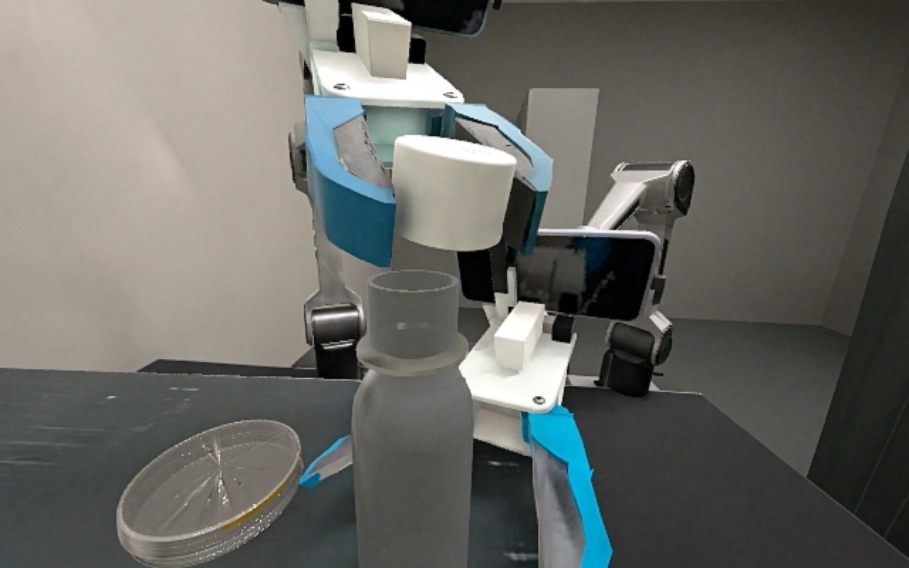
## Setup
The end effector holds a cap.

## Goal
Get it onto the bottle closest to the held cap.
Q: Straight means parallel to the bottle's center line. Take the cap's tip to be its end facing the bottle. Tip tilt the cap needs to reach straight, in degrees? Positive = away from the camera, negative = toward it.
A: -16°
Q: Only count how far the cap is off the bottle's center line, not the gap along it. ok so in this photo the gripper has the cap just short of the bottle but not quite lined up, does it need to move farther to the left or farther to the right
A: farther to the left
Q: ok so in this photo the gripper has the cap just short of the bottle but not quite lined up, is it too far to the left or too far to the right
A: too far to the right
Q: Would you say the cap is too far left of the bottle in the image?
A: No
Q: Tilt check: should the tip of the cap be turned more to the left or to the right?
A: right
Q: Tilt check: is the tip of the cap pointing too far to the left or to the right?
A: left
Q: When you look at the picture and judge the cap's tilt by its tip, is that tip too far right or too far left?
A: The tip is too far left.
